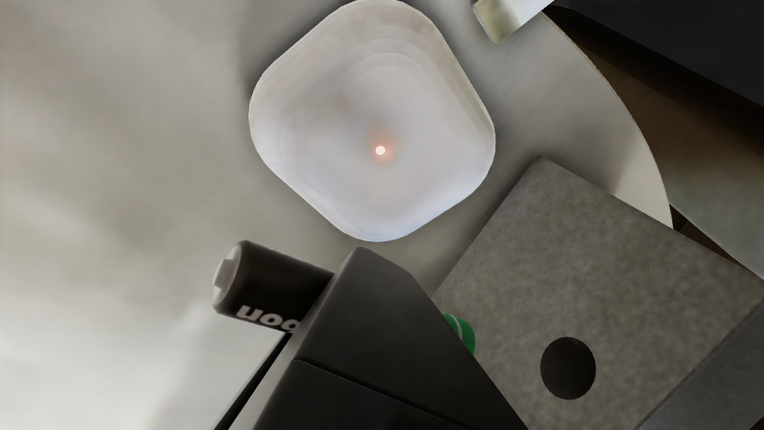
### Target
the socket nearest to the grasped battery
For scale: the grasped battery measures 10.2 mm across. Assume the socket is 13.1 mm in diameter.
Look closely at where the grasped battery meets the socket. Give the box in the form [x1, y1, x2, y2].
[410, 180, 660, 430]
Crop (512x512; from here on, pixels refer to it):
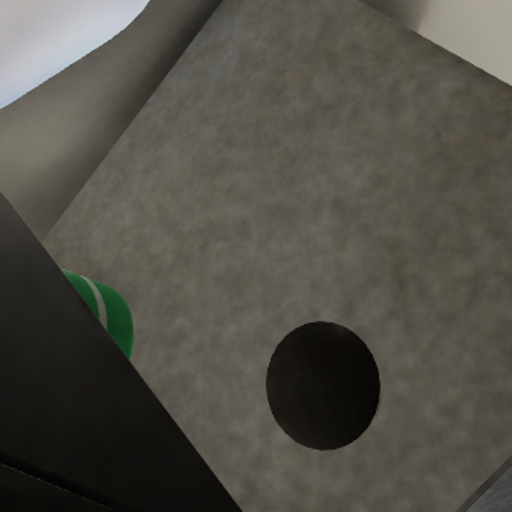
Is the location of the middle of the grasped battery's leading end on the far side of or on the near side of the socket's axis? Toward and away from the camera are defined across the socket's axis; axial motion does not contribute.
far side
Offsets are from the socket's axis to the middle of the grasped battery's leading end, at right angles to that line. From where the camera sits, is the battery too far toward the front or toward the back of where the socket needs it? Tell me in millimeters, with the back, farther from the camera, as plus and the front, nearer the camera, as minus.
+0.8 mm
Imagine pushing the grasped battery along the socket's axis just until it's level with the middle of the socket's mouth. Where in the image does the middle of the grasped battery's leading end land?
(305, 413)
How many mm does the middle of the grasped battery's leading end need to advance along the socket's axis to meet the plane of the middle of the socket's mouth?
31.8 mm
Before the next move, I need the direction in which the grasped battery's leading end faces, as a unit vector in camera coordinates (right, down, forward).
[0.79, 0.37, 0.49]
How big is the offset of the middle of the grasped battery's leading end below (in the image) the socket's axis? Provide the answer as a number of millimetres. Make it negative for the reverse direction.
+3.4
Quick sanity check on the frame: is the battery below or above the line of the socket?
Below
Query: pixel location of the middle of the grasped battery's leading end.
(94, 342)
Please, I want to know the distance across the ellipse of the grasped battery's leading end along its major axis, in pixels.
119
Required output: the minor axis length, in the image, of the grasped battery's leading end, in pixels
83
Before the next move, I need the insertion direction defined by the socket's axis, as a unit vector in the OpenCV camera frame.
[0.79, 0.38, 0.48]
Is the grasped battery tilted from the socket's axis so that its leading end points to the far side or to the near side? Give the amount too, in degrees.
0°
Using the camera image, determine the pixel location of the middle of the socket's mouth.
(320, 383)
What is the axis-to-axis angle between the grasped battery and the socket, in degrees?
1
